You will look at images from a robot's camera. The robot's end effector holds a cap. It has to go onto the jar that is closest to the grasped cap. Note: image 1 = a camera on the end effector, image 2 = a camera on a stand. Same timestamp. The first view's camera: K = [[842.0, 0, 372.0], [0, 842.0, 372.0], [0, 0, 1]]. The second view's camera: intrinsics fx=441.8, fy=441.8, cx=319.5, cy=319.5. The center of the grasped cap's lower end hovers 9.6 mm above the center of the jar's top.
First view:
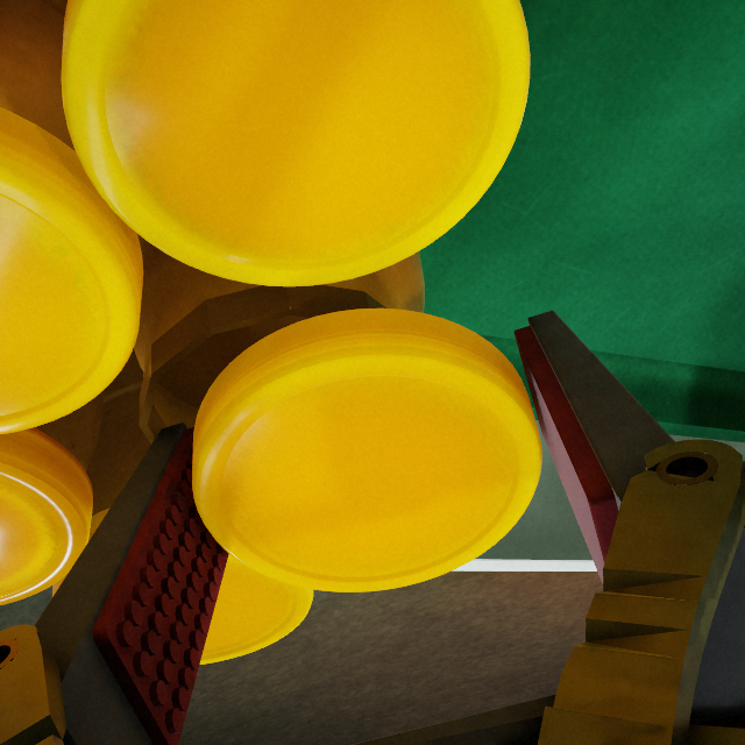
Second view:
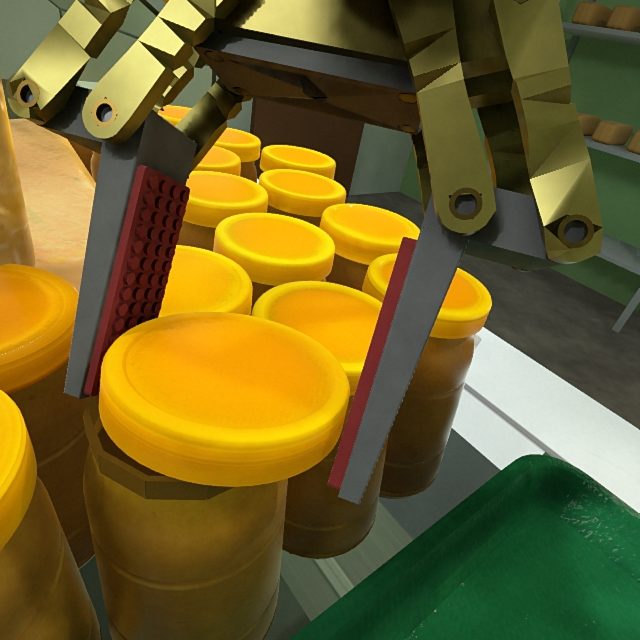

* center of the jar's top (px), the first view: (288, 414)
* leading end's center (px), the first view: (364, 445)
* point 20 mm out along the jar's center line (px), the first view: (300, 508)
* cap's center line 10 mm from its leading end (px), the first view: (370, 488)
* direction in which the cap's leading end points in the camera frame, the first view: [-0.10, -0.64, 0.76]
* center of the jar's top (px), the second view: (191, 400)
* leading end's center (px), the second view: (229, 396)
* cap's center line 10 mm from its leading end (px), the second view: (234, 363)
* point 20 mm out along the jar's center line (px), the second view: (193, 342)
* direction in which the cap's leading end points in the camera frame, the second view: [-0.21, 0.89, 0.40]
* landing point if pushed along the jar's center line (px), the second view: (226, 423)
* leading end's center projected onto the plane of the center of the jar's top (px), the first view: (356, 403)
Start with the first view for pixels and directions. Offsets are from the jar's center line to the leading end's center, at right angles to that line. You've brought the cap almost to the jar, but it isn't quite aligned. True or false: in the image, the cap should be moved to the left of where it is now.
True
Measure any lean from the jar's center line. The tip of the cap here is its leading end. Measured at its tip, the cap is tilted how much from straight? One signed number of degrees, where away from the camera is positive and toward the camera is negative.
+9°
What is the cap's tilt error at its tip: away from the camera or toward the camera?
The tip is off by 9° away from the camera.
